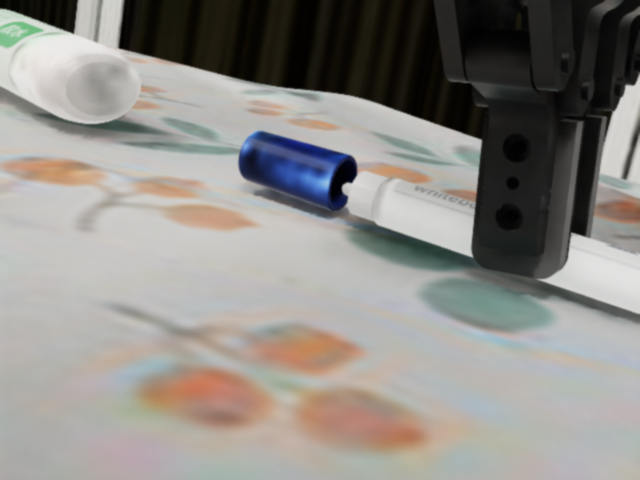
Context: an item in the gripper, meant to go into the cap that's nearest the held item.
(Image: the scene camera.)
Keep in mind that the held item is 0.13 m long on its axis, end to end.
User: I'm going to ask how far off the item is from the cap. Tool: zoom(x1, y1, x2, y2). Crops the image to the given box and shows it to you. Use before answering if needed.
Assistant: zoom(280, 120, 490, 330)
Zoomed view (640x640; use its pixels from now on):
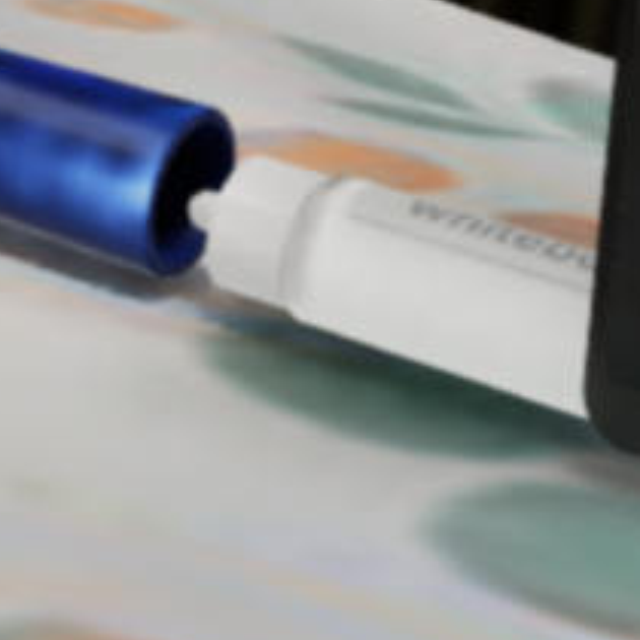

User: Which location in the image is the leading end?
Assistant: [191, 204]

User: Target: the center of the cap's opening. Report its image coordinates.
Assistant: [192, 194]

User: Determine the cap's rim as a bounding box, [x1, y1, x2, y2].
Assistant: [153, 121, 230, 266]

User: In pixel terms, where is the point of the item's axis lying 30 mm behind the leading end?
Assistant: [488, 301]

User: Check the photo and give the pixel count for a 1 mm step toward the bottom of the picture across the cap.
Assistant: 11.0

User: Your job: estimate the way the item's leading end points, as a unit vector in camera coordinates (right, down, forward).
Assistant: [-0.84, -0.30, 0.45]

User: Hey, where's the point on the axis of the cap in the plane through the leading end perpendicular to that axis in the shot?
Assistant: [200, 197]

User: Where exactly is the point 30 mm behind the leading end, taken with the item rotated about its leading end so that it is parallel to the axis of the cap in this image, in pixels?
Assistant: [489, 299]

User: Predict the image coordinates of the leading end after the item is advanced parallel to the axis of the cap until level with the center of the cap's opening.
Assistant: [183, 202]

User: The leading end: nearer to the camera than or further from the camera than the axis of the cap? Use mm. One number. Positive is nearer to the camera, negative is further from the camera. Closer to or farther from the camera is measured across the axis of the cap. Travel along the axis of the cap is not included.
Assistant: 1.4
